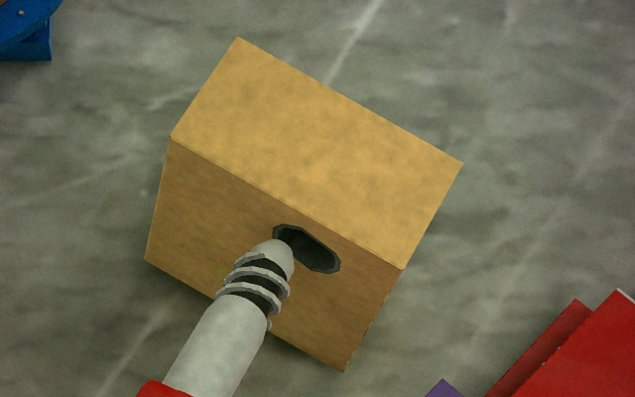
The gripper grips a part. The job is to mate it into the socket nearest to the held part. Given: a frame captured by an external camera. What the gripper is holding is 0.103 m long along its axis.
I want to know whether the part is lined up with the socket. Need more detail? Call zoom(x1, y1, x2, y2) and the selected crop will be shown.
zoom(110, 57, 450, 397)
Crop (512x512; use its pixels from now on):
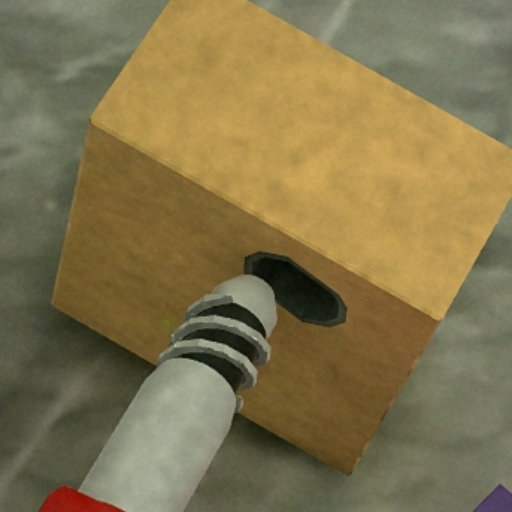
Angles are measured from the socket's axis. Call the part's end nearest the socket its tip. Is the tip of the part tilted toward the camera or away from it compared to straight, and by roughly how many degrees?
Away from the camera, 12°
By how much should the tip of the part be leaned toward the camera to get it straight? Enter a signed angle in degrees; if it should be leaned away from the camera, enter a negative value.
12°
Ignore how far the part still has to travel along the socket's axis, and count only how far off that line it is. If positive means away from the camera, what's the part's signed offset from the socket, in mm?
-1.8 mm
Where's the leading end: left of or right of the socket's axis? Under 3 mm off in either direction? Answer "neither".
Left
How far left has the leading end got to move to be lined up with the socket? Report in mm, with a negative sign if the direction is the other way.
-5.3
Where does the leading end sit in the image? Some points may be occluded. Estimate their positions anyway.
(255, 289)
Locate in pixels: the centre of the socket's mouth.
(295, 289)
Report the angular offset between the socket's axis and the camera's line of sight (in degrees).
64 degrees
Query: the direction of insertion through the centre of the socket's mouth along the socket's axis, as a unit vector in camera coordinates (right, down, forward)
[0.46, -0.76, 0.46]
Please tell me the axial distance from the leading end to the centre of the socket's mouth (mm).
4.3 mm
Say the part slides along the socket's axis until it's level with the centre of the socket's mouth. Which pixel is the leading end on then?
(268, 267)
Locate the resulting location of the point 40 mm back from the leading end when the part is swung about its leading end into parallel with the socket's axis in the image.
(125, 500)
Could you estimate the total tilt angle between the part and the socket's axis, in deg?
12 degrees
